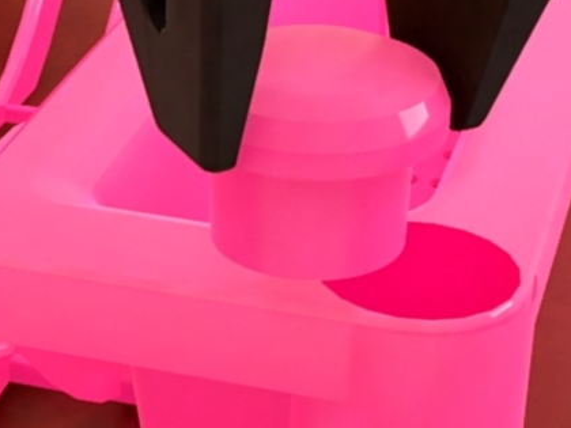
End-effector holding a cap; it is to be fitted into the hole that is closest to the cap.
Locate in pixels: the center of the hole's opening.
(416, 269)
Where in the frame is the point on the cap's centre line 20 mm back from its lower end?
(314, 71)
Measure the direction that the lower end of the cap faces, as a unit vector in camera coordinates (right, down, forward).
[0.02, 0.89, 0.45]
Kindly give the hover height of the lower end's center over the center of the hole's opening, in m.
0.0090 m
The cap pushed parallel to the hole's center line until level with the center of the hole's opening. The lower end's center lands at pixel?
(304, 302)
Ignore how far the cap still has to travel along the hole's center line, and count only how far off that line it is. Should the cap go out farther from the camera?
Yes
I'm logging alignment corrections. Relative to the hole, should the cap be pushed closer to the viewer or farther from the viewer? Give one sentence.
It should be pushed farther from the viewer.
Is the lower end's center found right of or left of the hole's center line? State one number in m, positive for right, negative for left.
-0.0128
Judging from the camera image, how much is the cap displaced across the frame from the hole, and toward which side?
12.8 mm toward the left
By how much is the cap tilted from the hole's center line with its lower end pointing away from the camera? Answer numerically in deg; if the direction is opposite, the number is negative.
-1
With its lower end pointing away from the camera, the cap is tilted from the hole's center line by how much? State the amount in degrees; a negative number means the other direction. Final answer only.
-1
